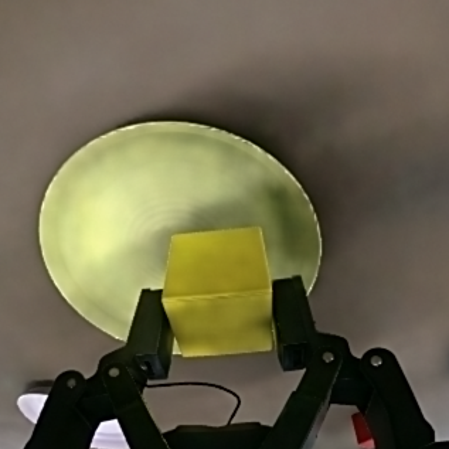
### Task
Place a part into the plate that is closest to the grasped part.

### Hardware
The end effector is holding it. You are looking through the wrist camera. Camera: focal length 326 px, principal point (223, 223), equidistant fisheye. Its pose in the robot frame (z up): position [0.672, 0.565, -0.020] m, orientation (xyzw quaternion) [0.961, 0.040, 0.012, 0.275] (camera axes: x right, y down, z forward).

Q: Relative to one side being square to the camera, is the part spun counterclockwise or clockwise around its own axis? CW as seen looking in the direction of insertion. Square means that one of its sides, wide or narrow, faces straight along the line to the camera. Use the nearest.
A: counterclockwise
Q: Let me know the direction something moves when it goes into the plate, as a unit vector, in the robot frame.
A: [0.00, 0.00, -1.00]
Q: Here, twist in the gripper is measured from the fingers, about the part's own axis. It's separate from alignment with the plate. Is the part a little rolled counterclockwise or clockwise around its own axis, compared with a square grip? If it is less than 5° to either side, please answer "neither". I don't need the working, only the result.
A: neither
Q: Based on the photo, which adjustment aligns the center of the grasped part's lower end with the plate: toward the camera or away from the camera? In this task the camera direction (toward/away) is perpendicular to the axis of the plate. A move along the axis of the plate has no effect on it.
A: away
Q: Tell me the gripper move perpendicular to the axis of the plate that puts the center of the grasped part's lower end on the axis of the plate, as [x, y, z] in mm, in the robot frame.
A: [-28.5, -12.9, 0.0]
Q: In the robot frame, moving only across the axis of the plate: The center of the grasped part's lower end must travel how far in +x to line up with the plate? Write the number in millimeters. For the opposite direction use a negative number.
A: -28.5
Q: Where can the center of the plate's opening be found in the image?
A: (174, 268)
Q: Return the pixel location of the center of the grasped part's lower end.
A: (220, 262)
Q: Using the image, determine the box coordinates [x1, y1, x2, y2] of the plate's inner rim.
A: [41, 125, 318, 352]
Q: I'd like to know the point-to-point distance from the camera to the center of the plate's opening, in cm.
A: 20.8 cm
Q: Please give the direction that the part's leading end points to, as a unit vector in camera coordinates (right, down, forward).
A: [-0.02, -0.58, 0.82]
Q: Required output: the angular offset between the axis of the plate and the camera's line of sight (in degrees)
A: 41
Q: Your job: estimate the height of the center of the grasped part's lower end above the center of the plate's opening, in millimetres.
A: 7.0
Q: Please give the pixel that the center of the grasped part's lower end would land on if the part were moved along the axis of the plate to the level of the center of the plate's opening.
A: (220, 255)
